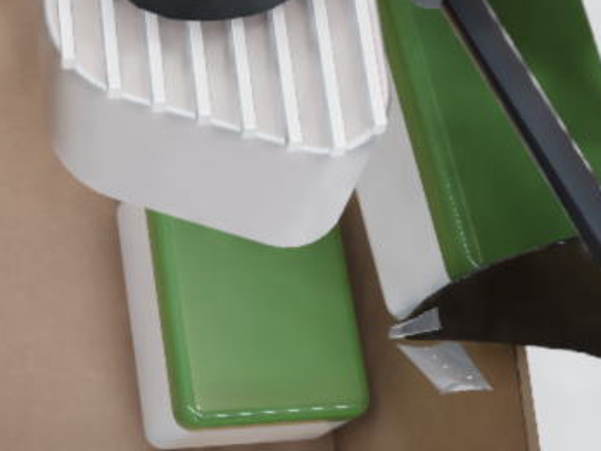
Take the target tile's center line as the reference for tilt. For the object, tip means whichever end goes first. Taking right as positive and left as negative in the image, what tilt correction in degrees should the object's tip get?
7°

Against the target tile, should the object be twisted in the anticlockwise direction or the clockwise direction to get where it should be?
clockwise

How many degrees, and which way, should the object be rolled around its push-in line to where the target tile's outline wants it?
6° clockwise.

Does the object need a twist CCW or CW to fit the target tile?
It needs a 6° twist CW.

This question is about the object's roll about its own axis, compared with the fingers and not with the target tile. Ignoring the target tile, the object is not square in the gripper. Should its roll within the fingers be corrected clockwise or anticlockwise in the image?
Clockwise

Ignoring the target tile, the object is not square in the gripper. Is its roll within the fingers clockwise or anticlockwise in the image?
Anticlockwise

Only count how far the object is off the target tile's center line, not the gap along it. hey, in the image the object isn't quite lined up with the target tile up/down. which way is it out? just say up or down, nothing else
up

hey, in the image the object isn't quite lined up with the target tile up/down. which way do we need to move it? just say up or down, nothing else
down

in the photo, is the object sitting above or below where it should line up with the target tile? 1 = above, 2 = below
1

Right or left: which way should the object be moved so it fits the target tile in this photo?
left

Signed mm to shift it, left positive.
9.7 mm

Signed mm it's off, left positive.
-9.7 mm
